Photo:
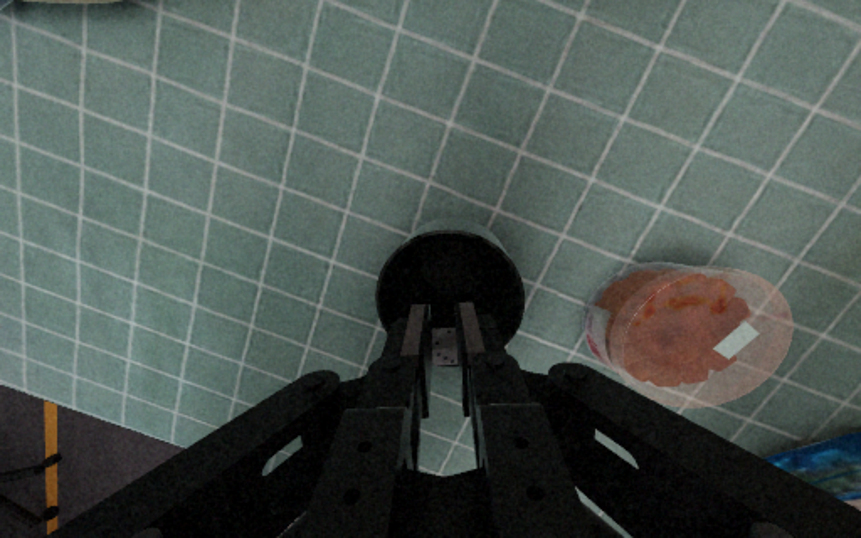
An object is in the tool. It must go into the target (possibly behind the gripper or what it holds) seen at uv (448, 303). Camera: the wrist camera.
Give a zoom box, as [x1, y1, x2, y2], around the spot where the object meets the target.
[280, 190, 530, 440]
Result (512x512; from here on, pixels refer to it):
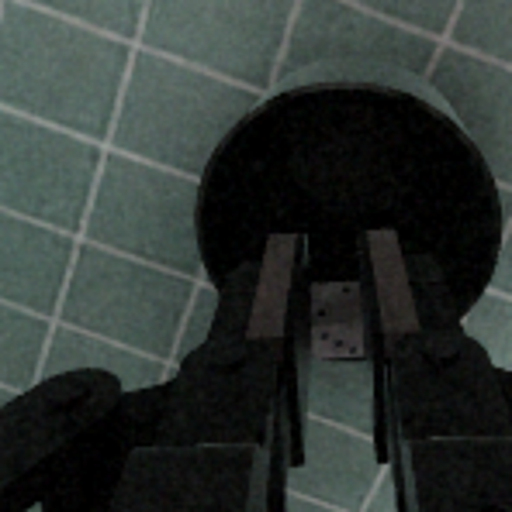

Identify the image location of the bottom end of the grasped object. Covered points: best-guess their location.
(336, 297)

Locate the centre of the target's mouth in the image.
(345, 231)

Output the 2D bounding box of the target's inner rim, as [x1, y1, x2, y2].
[202, 88, 494, 356]

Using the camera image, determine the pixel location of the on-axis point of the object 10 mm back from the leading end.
(338, 337)

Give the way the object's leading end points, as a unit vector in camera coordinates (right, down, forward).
[0.00, -0.64, 0.77]

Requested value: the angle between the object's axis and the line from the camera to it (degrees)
51°

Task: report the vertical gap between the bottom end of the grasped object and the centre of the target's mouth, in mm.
33.7 mm

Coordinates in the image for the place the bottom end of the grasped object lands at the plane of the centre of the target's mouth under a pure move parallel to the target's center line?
(344, 230)

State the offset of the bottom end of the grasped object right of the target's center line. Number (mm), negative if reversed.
-0.2

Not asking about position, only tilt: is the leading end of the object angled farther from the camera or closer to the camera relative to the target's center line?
Closer

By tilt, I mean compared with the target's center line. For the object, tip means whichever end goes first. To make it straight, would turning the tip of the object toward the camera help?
No

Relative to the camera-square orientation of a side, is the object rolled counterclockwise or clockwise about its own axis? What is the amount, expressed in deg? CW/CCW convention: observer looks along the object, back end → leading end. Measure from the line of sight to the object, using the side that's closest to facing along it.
Counterclockwise, 5°

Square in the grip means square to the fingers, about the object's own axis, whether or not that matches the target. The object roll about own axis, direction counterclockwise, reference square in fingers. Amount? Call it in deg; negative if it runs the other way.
+4
